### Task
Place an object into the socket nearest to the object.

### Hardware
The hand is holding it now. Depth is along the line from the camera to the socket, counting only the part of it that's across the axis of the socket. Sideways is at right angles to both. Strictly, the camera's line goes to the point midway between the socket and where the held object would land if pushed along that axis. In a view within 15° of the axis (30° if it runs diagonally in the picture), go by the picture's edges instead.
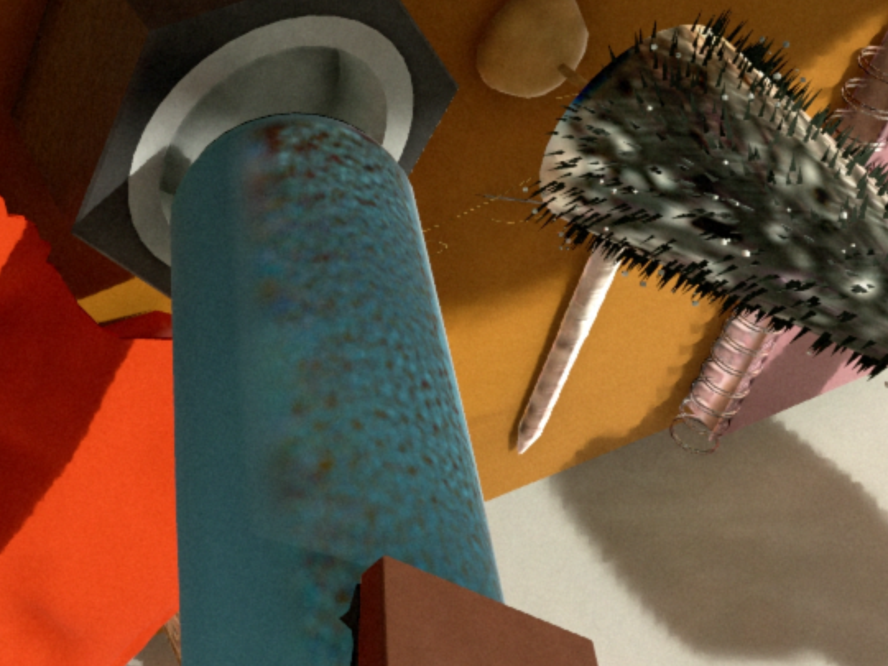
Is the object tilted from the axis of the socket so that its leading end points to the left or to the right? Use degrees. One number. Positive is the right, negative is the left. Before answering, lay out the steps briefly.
Leading end at x=288, y=193
50 mm back along its center line: x=317, y=427
If it were straight, that would be at x=441, y=394
The difference has a component of 116.9 px to the left
At about 6.75 px/mm, that's 116.9 / 6.75 = 17.3 mm
Its rear end leans asin(17.3 / 50) = 20° that way, so its leading end points to the right
So: 20
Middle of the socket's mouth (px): x=277, y=157
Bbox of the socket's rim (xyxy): [159, 45, 387, 255]
